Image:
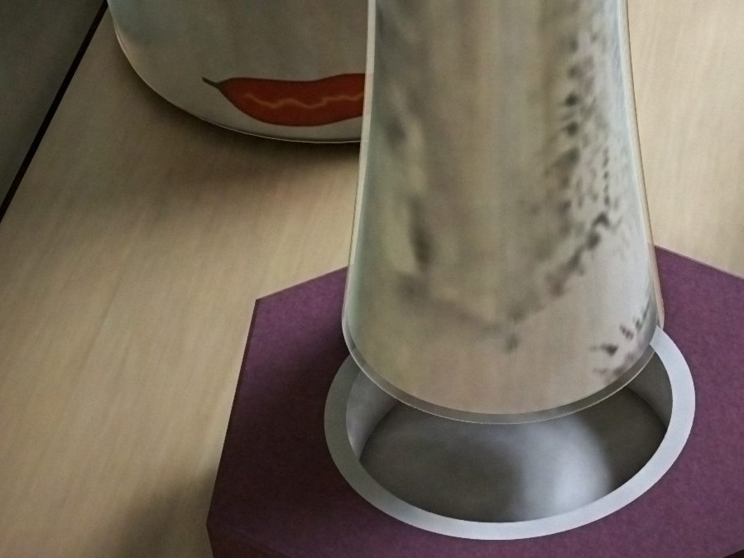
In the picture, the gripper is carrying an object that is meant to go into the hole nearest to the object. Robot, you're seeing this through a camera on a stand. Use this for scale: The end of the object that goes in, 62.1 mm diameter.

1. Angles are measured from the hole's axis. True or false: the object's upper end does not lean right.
false

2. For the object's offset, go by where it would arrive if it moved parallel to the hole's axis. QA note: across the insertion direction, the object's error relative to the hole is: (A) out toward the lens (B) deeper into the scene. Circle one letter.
B

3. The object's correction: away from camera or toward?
Toward the camera.
